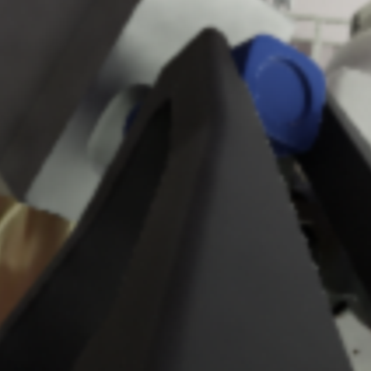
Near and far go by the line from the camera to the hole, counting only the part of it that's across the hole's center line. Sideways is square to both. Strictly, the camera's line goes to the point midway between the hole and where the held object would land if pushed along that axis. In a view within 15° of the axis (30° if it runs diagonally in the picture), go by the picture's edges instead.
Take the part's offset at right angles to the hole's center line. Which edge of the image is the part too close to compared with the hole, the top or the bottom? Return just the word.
top
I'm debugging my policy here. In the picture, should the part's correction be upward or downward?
Downward
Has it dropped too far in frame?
No
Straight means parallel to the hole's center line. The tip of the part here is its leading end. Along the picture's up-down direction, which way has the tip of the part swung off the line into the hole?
Downward
